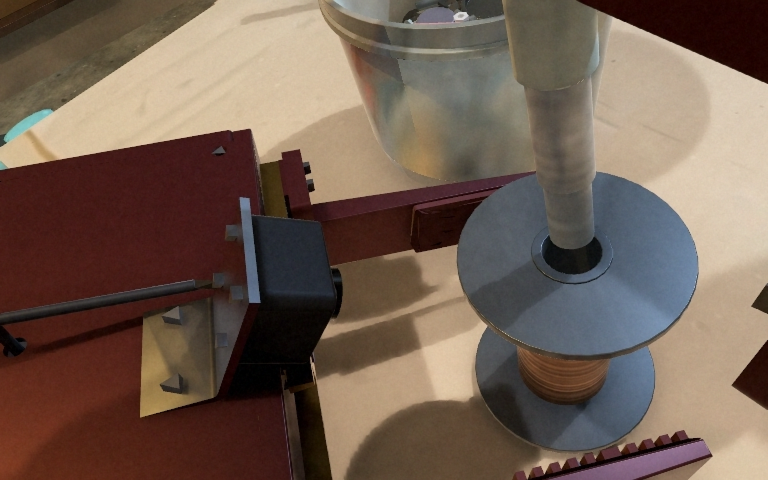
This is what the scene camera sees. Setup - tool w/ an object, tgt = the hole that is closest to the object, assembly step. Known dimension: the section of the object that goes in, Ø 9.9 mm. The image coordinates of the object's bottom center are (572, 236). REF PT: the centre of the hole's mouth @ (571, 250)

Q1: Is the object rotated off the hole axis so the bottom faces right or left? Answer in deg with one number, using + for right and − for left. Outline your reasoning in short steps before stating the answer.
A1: Bottom at (572, 236)
50 mm back along its center line: (552, 40)
If it were straight, that would be at (586, 54)
The difference has a component of 35.7 px left
At about 6.09 px/mm, that's 35.7 / 6.09 = 5.9 mm
Its rear end leans asin(5.9 / 50) = 7° that way, so its bottom points right
So: 7
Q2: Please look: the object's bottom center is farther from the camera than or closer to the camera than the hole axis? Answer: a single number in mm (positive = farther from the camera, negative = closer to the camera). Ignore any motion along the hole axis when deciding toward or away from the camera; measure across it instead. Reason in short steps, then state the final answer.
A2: Bottom at (572, 236), hole at (571, 250)
Gap along the axis ≈ 5.6 mm
Pushed straight in, it lands at (570, 250)
Its miss has a component of 0.2 px closer to the camera
Scale that way ≈ 3.34 px/mm
Offset = 0.2 / 3.34 = 0.1 mm
So: -0.1
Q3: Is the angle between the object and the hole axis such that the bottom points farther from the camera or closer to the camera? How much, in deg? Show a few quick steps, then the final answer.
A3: Bottom at (572, 236)
50 mm back along its center line: (552, 40)
If it were straight, that would be at (586, 54)
The difference has a component of 17.0 px farther from the camera
At about 3.55 px/mm, that's 17.0 / 3.55 = 4.8 mm
Its rear end leans asin(4.8 / 50) = 6° that way, so its bottom points closer to the camera
So: Closer, 6°
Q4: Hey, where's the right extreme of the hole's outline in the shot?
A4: (601, 252)
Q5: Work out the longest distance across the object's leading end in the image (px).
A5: 44 px
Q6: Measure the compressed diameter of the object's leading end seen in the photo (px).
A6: 30 px
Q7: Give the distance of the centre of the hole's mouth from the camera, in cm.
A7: 14.8 cm
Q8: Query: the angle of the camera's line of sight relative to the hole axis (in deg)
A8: 36°
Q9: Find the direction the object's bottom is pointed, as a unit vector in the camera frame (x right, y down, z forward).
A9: [0.28, 0.68, 0.67]
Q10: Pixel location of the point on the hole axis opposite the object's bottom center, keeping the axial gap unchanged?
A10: (572, 236)
